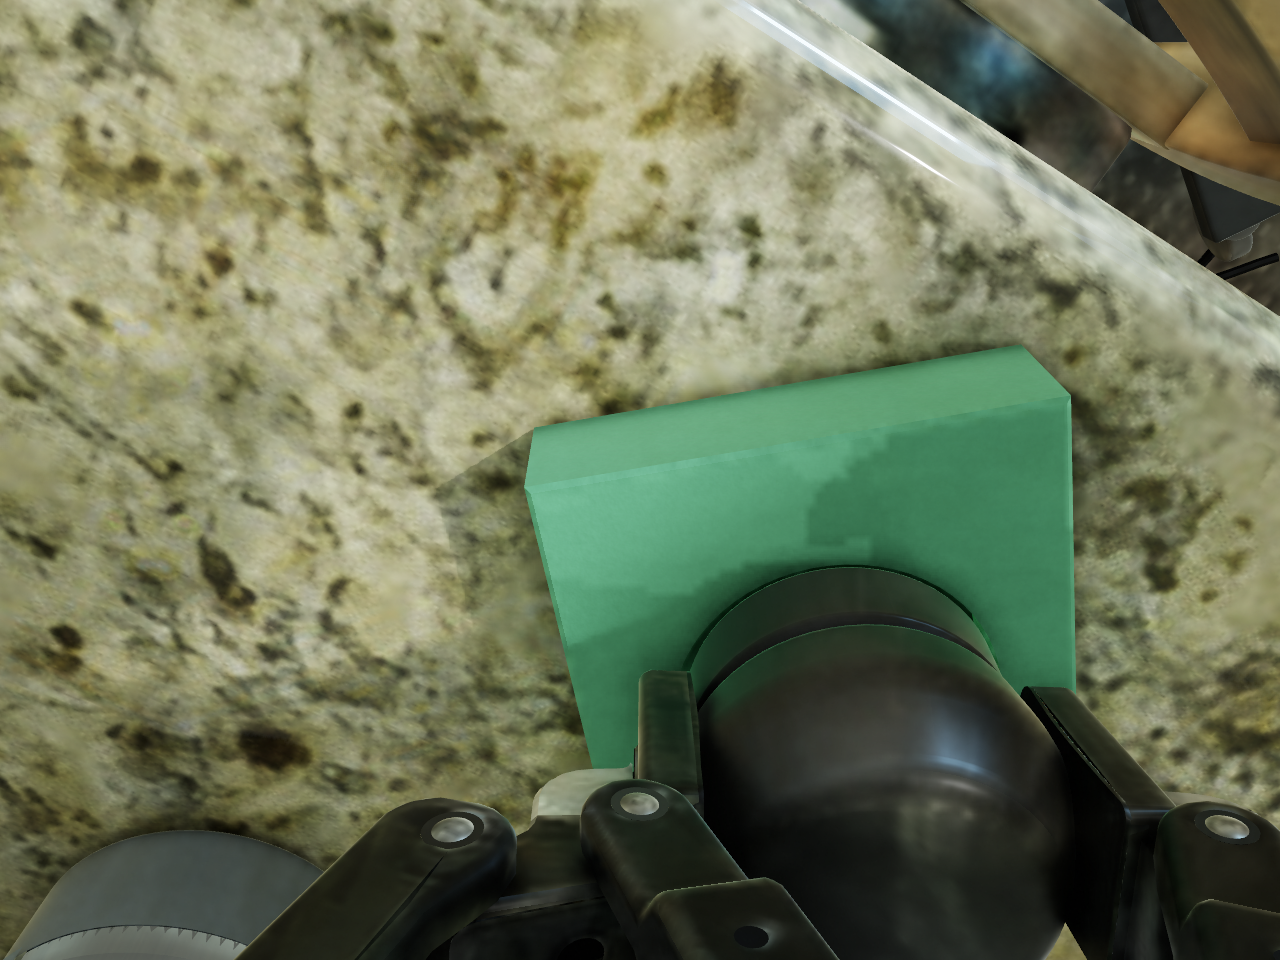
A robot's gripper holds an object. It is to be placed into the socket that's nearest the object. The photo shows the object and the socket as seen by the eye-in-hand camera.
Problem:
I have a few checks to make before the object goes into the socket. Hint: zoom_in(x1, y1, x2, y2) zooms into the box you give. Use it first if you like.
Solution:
zoom_in(440, 270, 1090, 920)
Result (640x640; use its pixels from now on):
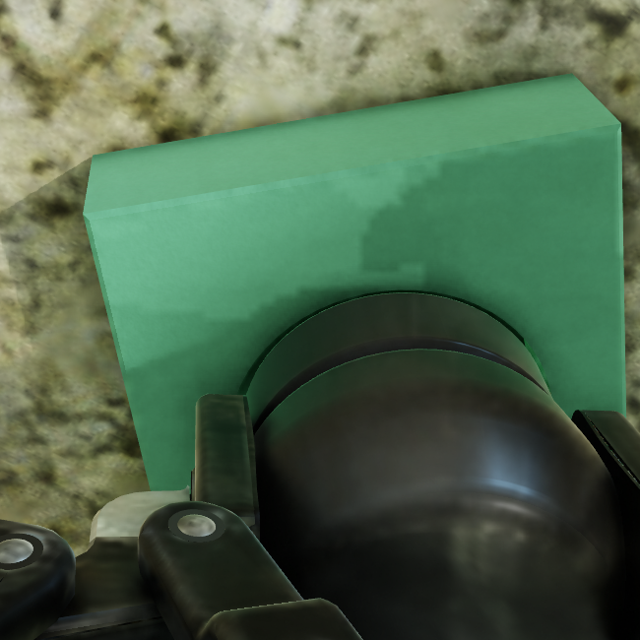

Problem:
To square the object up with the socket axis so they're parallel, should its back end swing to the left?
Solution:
no

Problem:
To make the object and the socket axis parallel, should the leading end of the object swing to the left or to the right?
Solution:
left

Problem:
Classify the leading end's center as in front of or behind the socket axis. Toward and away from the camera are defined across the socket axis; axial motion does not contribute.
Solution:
in front
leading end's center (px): [393, 424]
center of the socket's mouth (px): [391, 432]
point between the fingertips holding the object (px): [402, 459]
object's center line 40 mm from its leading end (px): [439, 621]
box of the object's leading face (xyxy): [241, 291, 546, 542]
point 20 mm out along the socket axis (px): [414, 513]

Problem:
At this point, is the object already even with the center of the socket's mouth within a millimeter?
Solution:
no
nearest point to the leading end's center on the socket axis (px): [401, 467]
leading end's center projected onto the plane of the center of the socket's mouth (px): [383, 390]
